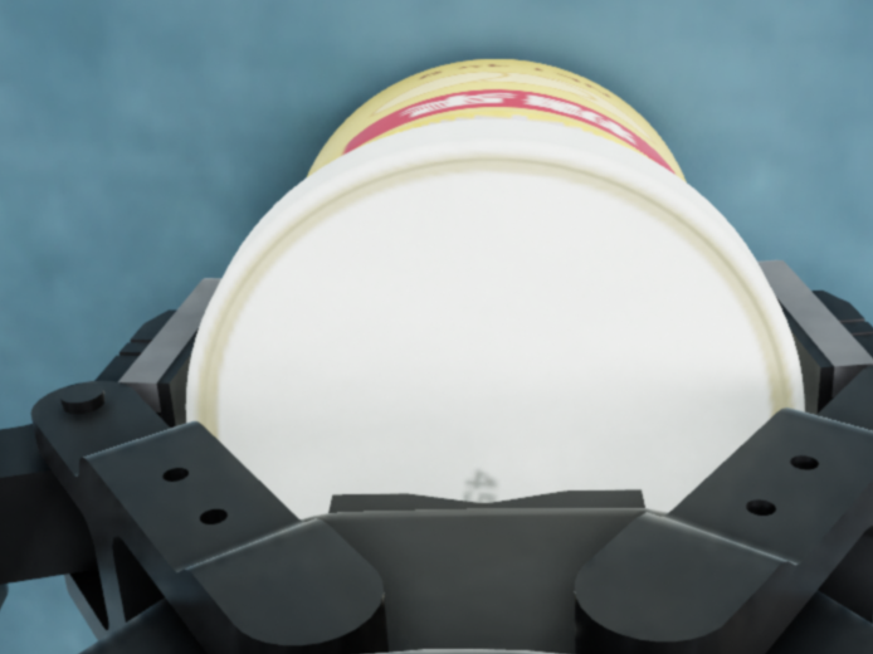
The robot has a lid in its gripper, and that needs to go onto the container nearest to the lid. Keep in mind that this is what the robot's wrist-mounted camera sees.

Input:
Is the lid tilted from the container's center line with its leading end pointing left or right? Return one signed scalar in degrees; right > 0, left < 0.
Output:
0
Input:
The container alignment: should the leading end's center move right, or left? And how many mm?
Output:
right, 0.5 mm
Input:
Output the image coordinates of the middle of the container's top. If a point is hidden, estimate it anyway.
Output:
(493, 353)
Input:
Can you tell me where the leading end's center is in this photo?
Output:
(489, 403)
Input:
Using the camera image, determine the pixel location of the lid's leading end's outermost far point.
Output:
(490, 638)
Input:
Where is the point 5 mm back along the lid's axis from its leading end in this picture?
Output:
(489, 422)
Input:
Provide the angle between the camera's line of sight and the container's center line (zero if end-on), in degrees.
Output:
26°
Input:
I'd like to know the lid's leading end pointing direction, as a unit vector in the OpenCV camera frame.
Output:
[0.07, -0.40, 0.91]
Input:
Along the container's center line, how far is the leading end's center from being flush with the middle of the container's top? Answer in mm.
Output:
21.2 mm
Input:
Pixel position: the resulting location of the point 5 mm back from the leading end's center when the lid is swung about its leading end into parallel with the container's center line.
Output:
(489, 422)
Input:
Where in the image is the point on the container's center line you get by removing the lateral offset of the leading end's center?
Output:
(493, 425)
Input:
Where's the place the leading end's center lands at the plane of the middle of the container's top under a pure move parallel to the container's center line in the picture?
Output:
(489, 333)
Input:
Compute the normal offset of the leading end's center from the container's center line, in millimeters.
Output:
3.2 mm
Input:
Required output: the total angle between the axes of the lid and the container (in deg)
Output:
0°
